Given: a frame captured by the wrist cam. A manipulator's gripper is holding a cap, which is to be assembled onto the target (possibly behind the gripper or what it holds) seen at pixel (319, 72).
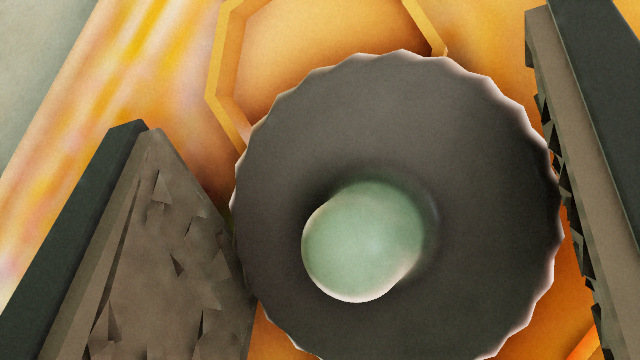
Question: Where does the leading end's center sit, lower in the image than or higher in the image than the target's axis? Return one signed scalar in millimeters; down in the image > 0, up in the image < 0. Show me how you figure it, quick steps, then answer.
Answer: Leading end at [398, 209], target at [319, 72]
Gap along the axis ≈ 3.7 mm
Pushed straight on, it lands at [401, 205]
Its miss has a component of 132.5 px down in the image
Scale that way ≈ 8.26 px/mm
Offset = 132.5 / 8.26 = 16.0 mm
Answer: 16.0
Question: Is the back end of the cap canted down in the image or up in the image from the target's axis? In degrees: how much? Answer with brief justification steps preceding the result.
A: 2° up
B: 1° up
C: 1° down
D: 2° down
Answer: Leading end at [398, 209]
20 mm back along its center line: [357, 245]
If it were straight, that would be at [374, 238]
The difference has a component of 7.9 px down in the image
At about 11.26 px/mm, that's 7.9 / 11.26 = 0.7 mm
Its back end leans asin(0.7 / 20) = 2° that way, so its leading end points up in the image
Answer: D
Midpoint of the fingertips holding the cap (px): [369, 165]
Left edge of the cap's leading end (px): [254, 203]
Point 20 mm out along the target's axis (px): [273, 58]
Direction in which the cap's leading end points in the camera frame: [0.29, -0.12, 0.95]
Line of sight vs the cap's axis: 14°
